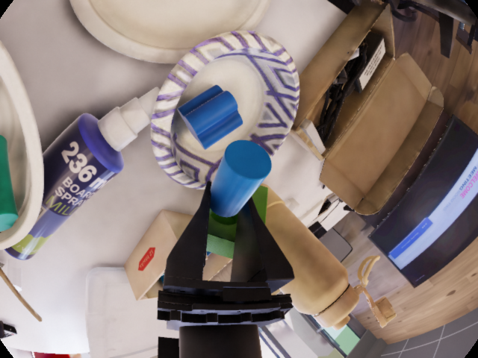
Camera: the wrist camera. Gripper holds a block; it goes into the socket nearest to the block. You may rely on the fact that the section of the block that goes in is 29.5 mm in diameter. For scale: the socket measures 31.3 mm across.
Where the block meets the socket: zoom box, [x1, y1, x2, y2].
[130, 110, 300, 280]
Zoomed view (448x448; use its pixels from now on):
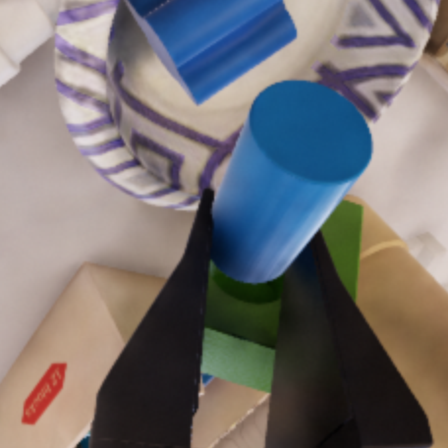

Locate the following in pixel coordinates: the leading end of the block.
[249, 240]

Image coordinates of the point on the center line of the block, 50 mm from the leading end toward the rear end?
[301, 149]

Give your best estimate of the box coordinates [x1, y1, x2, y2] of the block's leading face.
[203, 199, 293, 283]

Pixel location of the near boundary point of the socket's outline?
[241, 301]

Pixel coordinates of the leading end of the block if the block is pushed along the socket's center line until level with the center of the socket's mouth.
[231, 296]

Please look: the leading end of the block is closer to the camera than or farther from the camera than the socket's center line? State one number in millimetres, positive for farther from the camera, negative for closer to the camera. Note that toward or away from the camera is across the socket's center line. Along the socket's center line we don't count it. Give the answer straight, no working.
-15.2

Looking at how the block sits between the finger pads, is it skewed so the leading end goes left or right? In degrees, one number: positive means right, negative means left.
2

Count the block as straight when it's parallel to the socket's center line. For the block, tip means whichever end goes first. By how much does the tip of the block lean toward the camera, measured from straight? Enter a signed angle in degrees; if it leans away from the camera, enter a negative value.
-19°

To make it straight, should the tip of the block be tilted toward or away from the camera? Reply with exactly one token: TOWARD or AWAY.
TOWARD
